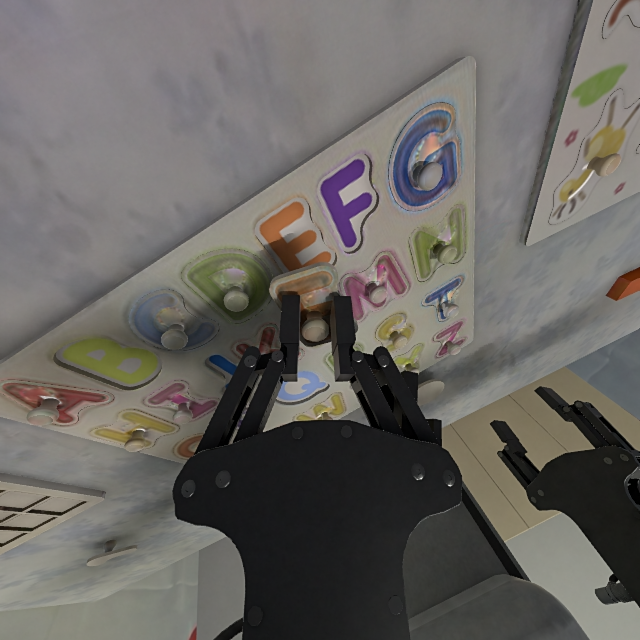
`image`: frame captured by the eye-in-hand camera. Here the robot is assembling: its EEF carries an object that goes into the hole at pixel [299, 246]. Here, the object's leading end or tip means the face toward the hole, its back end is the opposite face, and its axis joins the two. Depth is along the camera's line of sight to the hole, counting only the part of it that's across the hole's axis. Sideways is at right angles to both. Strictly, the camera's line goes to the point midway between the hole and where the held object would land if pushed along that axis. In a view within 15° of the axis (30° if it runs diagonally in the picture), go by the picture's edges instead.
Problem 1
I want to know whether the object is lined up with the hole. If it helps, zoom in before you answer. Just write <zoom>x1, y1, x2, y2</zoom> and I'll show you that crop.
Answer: <zoom>170, 140, 400, 370</zoom>
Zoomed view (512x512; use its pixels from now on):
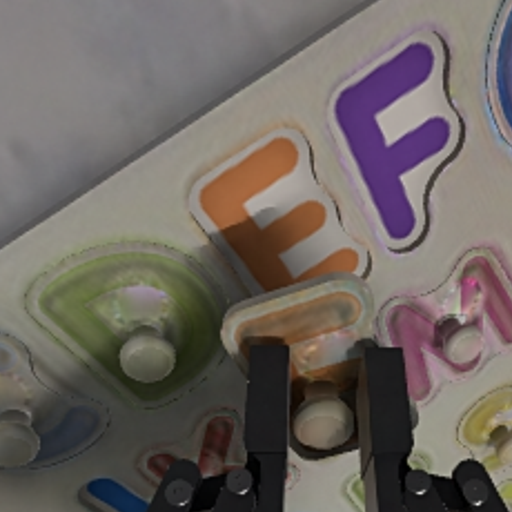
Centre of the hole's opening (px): (288, 238)
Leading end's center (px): (327, 372)
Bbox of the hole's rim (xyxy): [174, 110, 380, 336]
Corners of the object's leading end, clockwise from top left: (210, 312), (361, 258), (422, 421), (302, 456)
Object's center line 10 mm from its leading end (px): (329, 405)
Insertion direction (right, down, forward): [-0.32, -0.61, 0.73]
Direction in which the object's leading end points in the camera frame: [-0.05, -0.69, 0.73]
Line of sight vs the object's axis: 41°
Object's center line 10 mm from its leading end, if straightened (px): (342, 401)
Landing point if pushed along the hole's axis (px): (285, 294)
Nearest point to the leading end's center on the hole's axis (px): (334, 309)
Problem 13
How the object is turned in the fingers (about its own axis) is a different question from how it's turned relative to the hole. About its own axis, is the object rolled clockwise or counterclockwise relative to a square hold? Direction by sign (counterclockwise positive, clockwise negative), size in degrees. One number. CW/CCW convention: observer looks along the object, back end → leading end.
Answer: +23
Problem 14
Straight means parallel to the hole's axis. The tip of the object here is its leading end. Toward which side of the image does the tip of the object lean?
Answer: Right
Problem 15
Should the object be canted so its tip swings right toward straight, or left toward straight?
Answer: Left
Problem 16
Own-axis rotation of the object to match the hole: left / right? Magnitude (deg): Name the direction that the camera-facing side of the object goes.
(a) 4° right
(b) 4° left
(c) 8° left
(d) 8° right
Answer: c
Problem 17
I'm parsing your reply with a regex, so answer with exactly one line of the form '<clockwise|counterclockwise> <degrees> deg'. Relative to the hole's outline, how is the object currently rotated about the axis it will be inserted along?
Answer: clockwise 8 deg
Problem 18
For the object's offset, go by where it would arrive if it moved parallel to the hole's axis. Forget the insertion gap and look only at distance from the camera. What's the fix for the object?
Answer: Move it toward the camera.
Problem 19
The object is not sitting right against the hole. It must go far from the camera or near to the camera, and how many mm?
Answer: Near to the camera, by 13.0 mm.
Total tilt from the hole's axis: 16°
